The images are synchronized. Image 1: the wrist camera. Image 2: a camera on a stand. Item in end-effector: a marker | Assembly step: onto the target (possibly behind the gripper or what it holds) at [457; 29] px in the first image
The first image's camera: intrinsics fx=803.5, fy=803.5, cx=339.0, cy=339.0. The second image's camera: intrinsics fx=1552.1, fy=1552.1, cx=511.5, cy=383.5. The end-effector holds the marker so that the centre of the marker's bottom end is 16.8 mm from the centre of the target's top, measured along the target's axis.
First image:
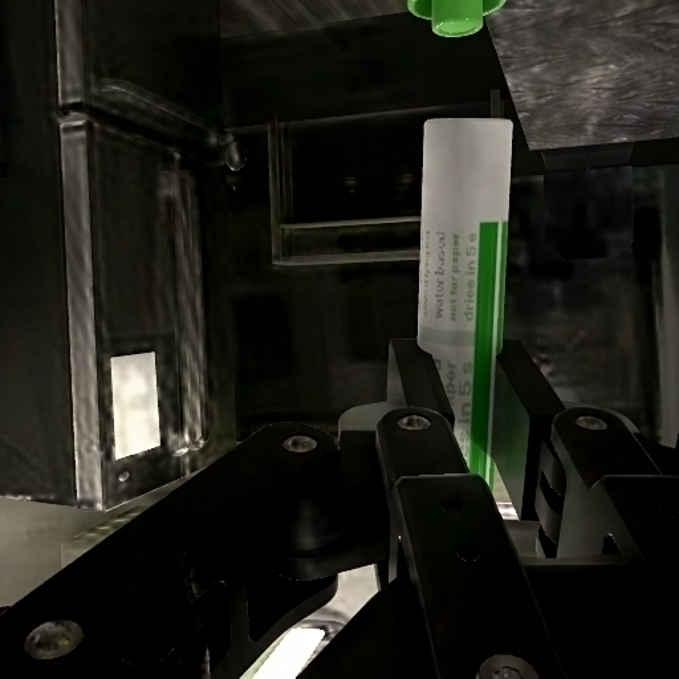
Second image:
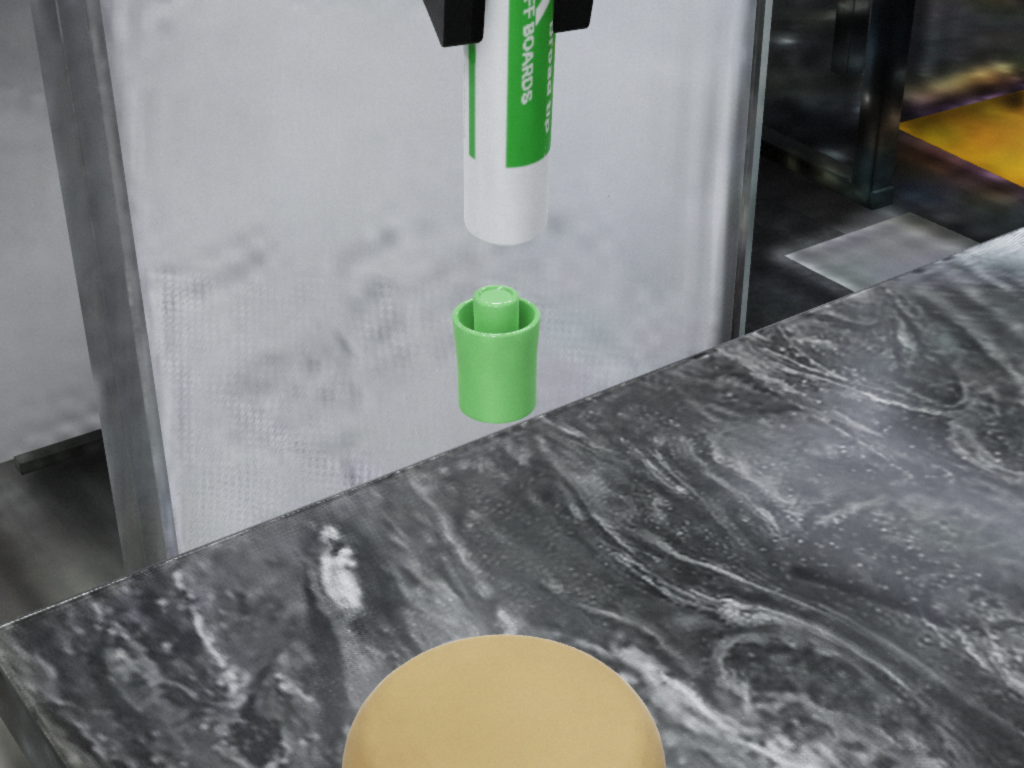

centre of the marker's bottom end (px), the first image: (468, 119)
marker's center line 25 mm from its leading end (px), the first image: (463, 249)
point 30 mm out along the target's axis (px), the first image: (462, 187)
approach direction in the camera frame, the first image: [-0.03, -1.00, -0.03]
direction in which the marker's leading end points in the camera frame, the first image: [0.01, -0.98, -0.22]
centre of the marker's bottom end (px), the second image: (505, 222)
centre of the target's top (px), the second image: (495, 294)
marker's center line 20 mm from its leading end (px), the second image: (507, 139)
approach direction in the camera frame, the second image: [0.01, 0.86, 0.51]
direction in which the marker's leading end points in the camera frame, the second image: [-0.02, 0.75, 0.67]
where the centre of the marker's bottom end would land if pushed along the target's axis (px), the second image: (506, 295)
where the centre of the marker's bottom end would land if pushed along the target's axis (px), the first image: (465, 31)

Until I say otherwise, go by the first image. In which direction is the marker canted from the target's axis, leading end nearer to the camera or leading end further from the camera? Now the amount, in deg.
10° nearer

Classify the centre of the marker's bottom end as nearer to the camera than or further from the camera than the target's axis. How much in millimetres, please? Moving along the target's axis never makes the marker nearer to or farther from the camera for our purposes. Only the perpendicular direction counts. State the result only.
1.7 mm further

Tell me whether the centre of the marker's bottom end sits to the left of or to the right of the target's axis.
right

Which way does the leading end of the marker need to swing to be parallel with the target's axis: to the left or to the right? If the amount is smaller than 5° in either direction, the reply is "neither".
neither

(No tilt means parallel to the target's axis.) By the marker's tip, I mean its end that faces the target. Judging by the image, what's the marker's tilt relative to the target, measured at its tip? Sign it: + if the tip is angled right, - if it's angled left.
4°

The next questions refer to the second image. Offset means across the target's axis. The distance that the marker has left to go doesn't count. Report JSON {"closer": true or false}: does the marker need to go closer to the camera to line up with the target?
{"closer": false}
